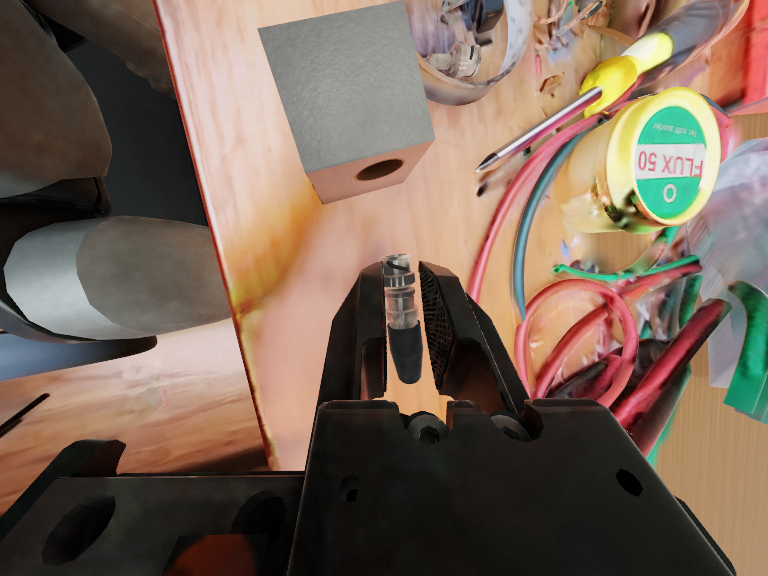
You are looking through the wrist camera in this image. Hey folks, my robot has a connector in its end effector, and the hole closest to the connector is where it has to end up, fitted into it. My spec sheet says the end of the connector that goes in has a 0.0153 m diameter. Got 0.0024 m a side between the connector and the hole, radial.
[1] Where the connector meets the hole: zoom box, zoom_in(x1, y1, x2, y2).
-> zoom_in(260, 100, 590, 430)
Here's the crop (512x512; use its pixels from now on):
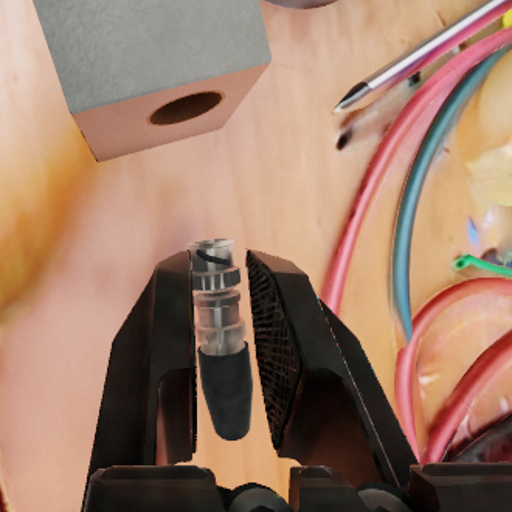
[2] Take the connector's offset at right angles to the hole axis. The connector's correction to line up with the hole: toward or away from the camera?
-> Away
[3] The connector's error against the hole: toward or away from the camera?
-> Toward
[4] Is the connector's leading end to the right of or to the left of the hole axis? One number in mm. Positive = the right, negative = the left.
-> -3
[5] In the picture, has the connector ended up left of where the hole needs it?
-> Yes
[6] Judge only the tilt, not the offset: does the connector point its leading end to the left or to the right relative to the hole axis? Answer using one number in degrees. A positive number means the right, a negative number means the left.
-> +9.0
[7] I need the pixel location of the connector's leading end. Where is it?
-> (209, 241)
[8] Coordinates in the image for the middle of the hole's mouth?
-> (185, 109)
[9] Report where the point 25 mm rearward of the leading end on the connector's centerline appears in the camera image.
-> (220, 327)
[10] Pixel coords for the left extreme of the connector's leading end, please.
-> (186, 244)
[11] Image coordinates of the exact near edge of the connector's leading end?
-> (210, 243)
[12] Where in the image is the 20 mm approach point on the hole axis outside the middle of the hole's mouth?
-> (206, 184)
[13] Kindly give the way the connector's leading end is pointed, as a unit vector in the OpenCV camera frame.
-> [-0.13, -0.97, -0.20]
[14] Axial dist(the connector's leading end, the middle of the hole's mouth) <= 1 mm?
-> No
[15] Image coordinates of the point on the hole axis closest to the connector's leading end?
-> (221, 237)
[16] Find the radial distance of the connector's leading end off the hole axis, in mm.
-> 4
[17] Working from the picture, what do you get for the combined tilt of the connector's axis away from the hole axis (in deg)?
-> 9.0
